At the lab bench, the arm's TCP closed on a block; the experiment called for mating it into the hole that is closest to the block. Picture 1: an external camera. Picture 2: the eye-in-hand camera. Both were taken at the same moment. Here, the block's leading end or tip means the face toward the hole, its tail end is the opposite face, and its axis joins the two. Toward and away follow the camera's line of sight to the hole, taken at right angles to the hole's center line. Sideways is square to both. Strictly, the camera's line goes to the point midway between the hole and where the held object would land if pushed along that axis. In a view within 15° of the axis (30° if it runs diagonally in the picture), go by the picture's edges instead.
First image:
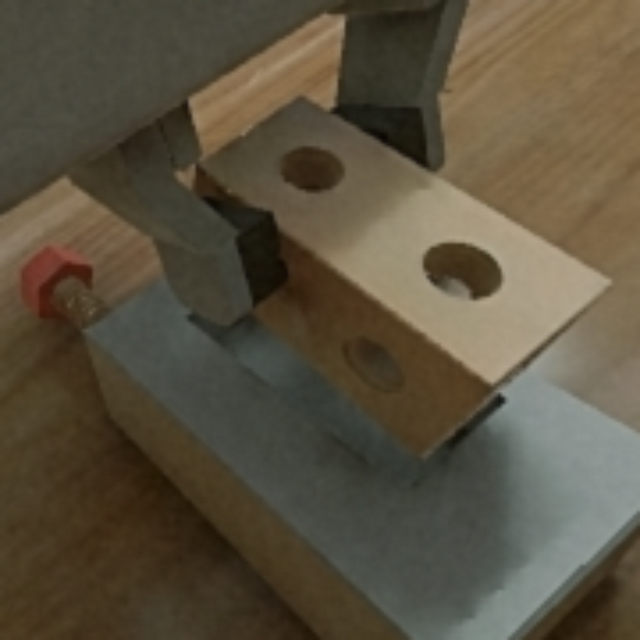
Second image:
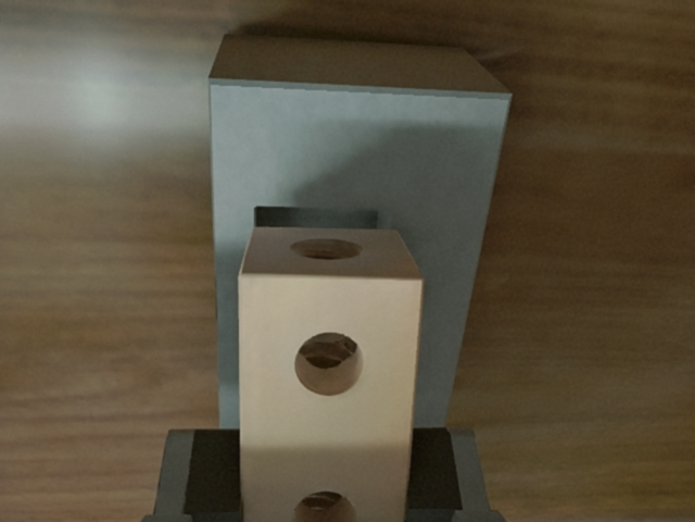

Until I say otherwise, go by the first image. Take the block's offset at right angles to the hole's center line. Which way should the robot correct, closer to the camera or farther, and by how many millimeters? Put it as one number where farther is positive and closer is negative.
+1.2 mm

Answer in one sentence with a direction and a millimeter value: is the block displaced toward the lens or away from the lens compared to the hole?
It is displaced 1.2 mm toward the lens.

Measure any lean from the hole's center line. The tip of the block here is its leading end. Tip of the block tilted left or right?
Left

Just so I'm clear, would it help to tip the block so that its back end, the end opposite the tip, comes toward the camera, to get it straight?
No

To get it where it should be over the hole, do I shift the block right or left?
left
